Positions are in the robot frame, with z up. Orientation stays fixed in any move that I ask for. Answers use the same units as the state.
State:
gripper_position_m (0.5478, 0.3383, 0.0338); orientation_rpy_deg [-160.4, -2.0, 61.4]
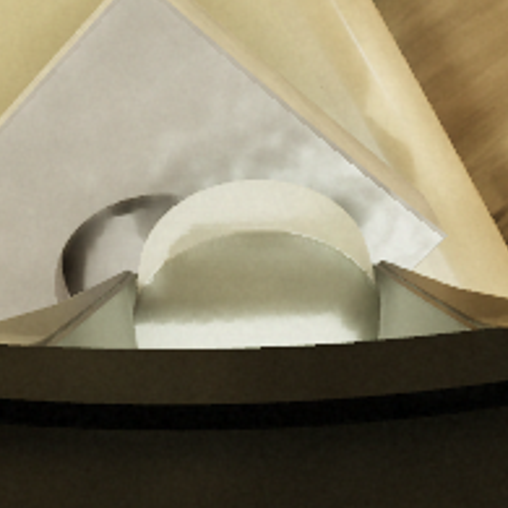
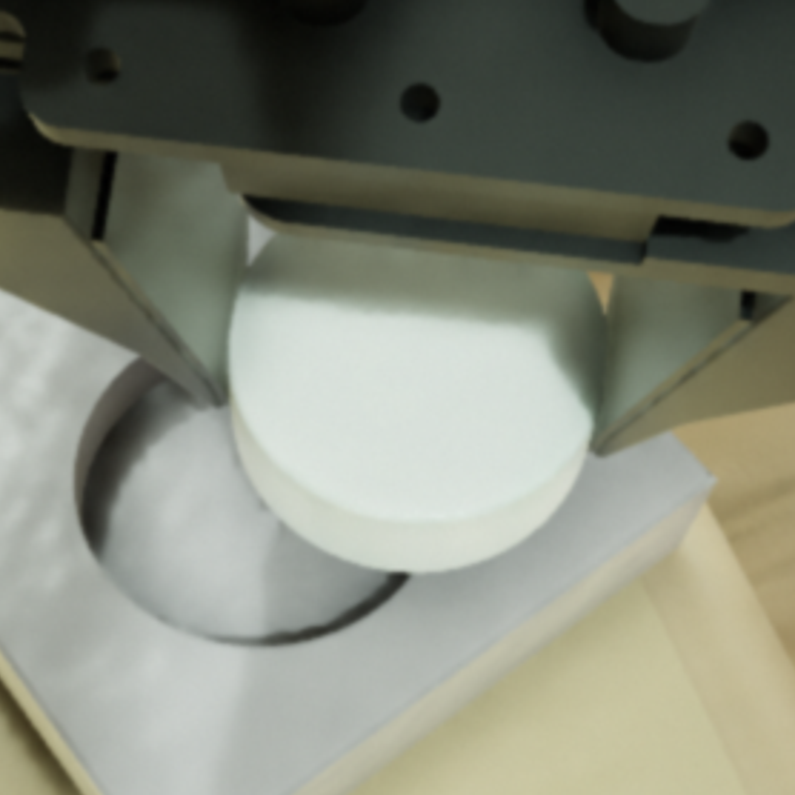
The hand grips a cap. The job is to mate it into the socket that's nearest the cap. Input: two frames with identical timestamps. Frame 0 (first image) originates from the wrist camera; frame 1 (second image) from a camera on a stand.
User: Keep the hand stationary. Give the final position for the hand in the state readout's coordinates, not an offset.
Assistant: (0.5478, 0.3383, 0.0338)
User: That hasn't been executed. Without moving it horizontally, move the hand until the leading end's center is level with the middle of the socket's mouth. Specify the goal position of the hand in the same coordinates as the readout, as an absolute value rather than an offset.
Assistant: (0.5478, 0.3383, 0.0255)
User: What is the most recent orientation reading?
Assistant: [-160.4, -2.0, 61.4]
